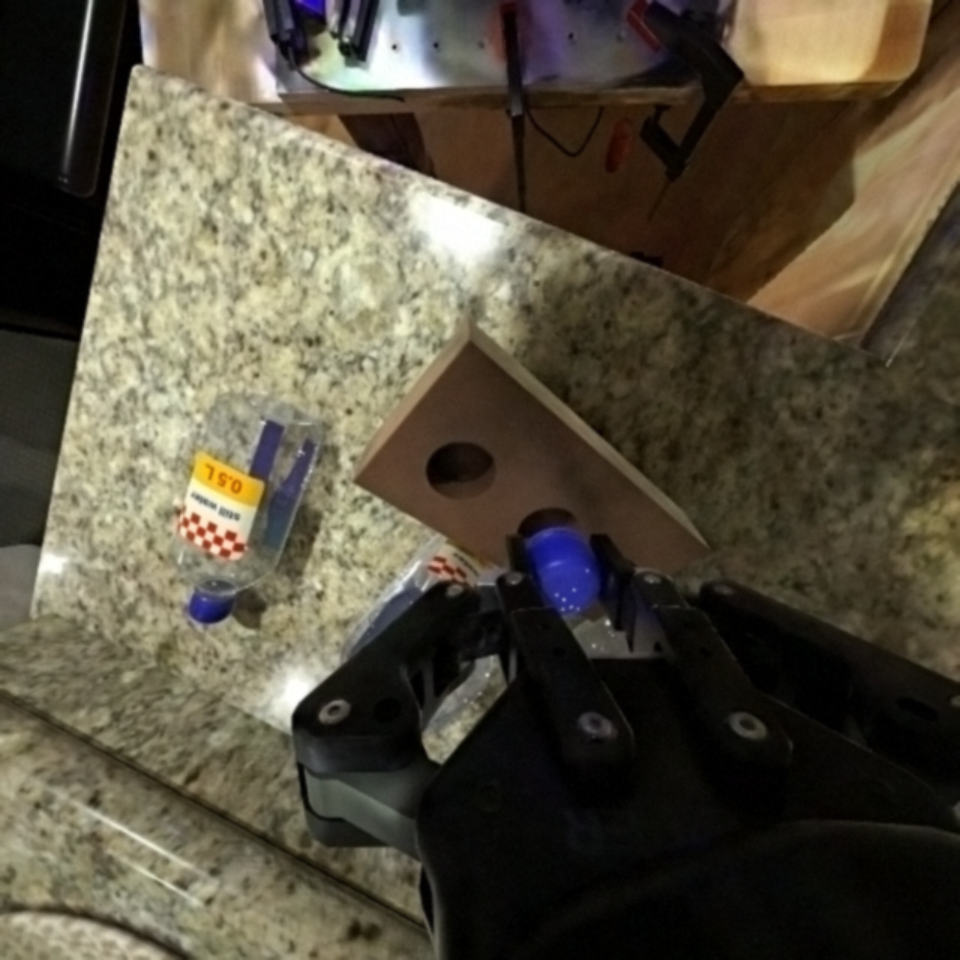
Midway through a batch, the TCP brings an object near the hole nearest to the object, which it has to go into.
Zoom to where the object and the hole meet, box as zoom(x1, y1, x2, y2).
zoom(390, 370, 660, 640)
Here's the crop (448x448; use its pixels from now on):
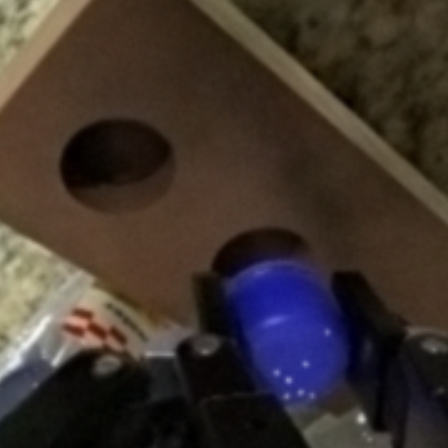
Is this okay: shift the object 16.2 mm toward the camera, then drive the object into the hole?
Not yet. That move goes the wrong way. Tilt the object's rear end 8° away from the camera, pivoting on its leading end. Move the object 16.2 mm away from the camera. Then push it straight in.
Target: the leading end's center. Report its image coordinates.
(272, 303)
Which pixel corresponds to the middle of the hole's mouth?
(262, 267)
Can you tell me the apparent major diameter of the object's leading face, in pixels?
112 px
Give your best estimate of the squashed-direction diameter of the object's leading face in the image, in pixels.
87 px
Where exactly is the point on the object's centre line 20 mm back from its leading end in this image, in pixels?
(287, 358)
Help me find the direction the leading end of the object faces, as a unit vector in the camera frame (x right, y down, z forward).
[0.00, -0.46, 0.89]
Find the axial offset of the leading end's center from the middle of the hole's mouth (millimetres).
30.2 mm
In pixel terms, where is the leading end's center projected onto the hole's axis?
(282, 342)
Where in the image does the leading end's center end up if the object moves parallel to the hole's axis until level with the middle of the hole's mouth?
(252, 229)
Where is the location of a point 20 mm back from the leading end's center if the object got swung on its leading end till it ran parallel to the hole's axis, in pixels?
(289, 366)
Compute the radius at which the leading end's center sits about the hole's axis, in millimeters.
16.2 mm
